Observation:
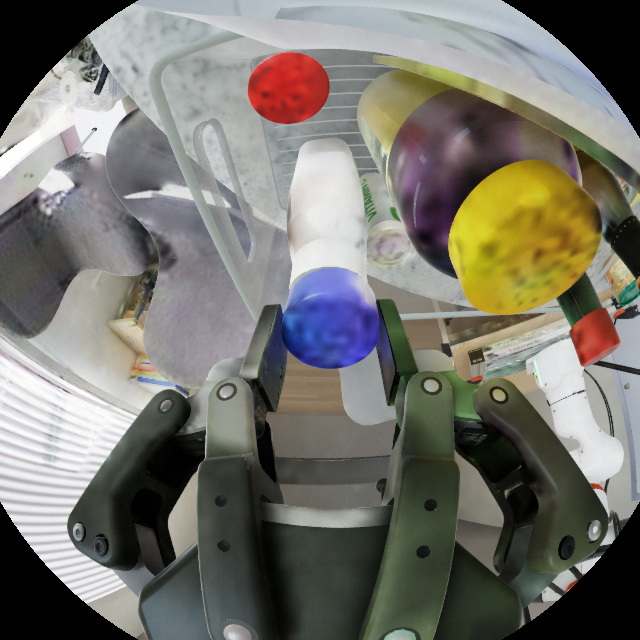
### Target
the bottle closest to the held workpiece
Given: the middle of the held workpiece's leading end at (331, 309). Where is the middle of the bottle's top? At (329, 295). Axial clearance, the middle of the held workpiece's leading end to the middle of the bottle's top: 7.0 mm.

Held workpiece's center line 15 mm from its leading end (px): (330, 333)
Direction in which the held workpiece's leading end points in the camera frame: [0.05, -0.64, 0.77]
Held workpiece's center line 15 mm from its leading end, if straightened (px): (332, 340)
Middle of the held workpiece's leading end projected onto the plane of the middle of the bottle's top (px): (330, 296)

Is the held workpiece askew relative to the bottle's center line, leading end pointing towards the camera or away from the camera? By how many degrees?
Away, 18.2°

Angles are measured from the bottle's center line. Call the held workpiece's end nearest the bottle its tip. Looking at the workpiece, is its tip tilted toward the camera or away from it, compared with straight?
away

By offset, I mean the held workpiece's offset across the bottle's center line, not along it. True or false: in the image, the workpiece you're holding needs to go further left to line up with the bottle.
True

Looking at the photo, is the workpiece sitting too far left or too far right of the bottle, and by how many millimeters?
Too far right, 1 mm

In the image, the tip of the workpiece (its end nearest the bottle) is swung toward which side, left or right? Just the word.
right

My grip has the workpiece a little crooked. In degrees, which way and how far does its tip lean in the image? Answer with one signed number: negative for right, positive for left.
-1.8°
